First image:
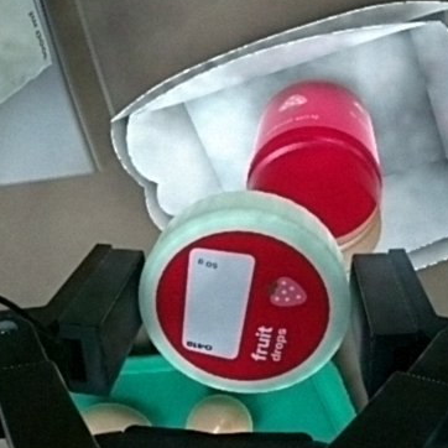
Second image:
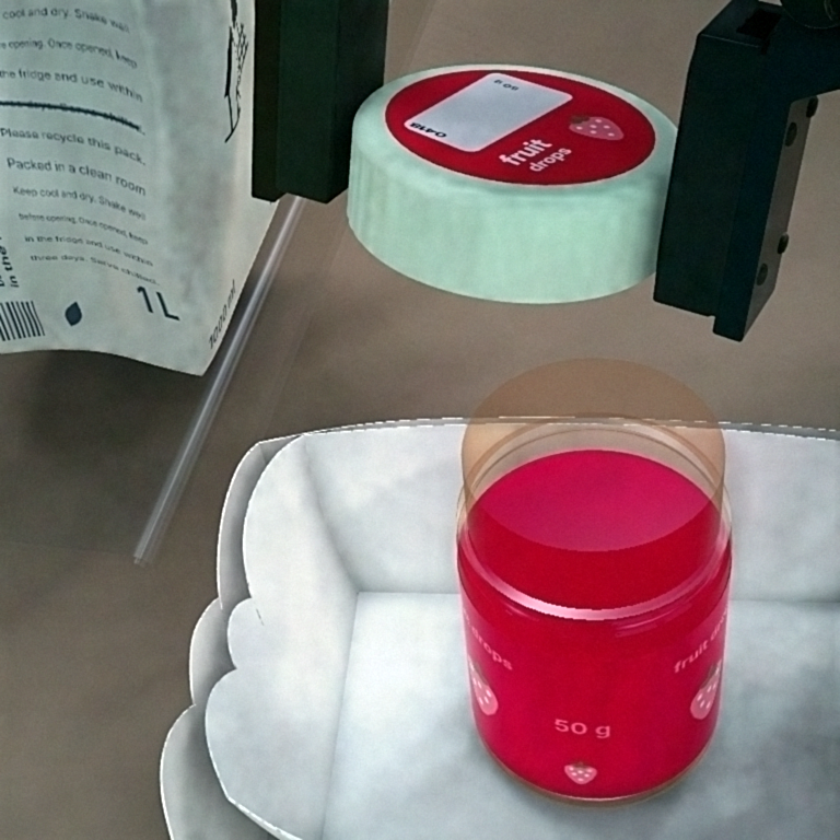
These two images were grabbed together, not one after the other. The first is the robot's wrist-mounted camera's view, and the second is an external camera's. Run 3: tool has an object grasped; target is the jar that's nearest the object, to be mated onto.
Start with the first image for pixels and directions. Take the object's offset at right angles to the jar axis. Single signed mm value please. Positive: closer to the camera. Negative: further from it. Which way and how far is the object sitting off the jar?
7.3

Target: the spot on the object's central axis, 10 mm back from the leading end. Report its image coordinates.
[245, 297]

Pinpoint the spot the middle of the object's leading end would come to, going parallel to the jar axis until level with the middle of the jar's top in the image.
[259, 206]

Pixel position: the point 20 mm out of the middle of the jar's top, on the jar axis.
[313, 263]

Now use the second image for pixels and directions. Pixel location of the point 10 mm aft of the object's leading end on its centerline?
[516, 168]

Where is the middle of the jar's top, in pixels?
[592, 448]

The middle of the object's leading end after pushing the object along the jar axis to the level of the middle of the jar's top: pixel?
[517, 390]

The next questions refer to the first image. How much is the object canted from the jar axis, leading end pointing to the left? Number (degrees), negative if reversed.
+1.2

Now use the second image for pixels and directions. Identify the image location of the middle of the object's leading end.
[510, 222]

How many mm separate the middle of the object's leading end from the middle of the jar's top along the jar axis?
40.6 mm

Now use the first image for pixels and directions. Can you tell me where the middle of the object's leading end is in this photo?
[247, 282]

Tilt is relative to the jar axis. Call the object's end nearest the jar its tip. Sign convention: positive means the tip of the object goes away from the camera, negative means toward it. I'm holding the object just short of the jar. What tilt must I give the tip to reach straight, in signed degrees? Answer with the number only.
-14.5

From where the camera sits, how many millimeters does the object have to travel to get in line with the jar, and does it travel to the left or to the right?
18.9 mm, to the right

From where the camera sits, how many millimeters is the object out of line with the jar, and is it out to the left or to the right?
18.9 mm, to the left

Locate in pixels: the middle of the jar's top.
[313, 228]

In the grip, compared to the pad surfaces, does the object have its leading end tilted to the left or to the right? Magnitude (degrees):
0.5 degrees right

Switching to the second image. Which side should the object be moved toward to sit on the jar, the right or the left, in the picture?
right

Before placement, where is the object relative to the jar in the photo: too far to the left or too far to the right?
It's too far to the left.

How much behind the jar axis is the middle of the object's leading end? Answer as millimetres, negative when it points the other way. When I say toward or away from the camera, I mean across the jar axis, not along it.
+15.2

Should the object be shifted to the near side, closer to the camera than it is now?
Yes
